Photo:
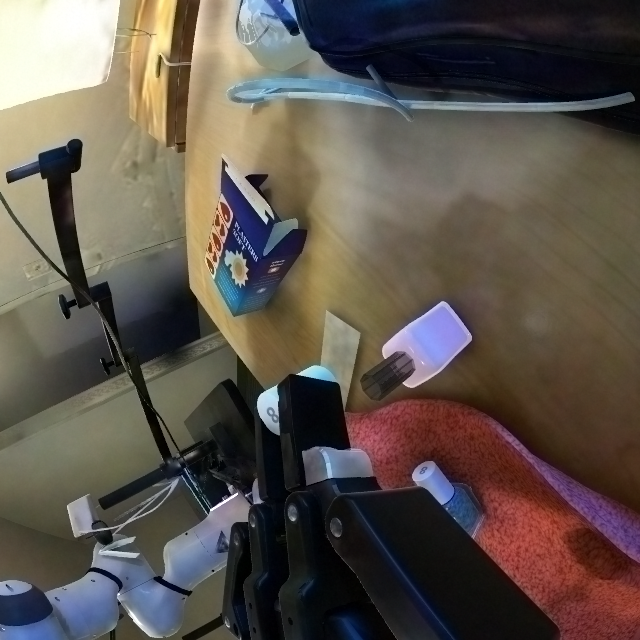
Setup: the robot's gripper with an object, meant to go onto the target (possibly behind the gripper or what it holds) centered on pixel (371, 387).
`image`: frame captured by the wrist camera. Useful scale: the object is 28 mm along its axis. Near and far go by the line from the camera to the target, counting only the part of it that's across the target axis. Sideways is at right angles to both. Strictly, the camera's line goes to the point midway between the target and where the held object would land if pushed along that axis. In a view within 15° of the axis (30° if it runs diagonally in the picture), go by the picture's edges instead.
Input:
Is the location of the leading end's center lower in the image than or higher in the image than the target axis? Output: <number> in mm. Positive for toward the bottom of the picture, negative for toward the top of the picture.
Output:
-12.6

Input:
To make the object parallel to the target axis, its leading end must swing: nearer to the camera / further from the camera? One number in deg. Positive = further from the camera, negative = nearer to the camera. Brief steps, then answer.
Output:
Leading end at (321,385)
20 mm back along its center line: (287,406)
If it were straight, that would be at (281,410)
The difference has a component of 5.2 px nearer to the camera
At about 0.99 px/mm, that's 5.2 / 0.99 = 5.3 mm
Its tail end leans asin(5.3 / 20) = 15° that way, so its leading end points further from the camera
So: -15

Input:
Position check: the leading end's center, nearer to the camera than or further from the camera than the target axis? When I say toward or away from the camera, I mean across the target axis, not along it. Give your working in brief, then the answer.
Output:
Leading end at (321,385), target at (371,387)
Gap along the axis ≈ 18.5 mm
Pushed straight on, it lands at (352,365)
Its miss has a component of 3.0 px further from the camera
Scale that way ≈ 1.36 px/mm
Offset = 3.0 / 1.36 = 2.2 mm
So: further
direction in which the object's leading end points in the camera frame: [0.61, -0.23, 0.76]
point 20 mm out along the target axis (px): (338,412)
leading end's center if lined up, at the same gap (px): (341,410)
